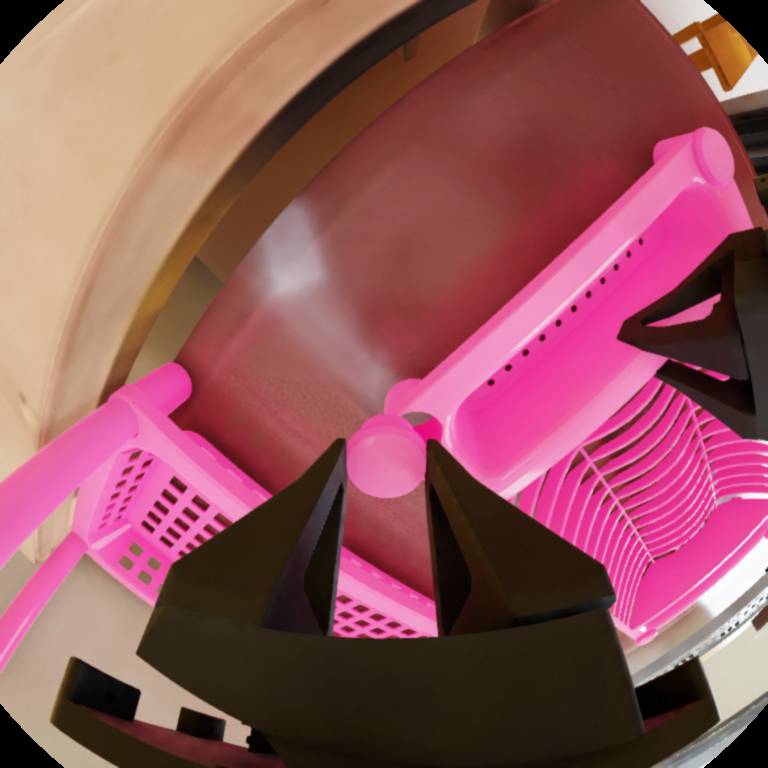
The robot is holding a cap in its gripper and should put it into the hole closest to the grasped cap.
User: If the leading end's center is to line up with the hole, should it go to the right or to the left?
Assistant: right
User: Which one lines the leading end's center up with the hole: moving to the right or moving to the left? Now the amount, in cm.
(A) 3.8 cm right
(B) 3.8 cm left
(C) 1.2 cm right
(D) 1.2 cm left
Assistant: C
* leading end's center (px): (387, 438)
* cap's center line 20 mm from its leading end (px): (386, 468)
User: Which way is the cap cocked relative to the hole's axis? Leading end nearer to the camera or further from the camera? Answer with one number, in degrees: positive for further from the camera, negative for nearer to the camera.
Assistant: 0.8
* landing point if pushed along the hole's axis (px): (387, 430)
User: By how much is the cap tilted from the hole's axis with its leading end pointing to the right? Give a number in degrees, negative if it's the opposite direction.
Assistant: -0.7
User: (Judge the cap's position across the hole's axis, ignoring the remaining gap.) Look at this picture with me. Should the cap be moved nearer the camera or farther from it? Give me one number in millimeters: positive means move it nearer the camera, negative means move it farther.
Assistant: -4 mm
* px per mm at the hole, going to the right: 2.4
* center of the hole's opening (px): (416, 437)
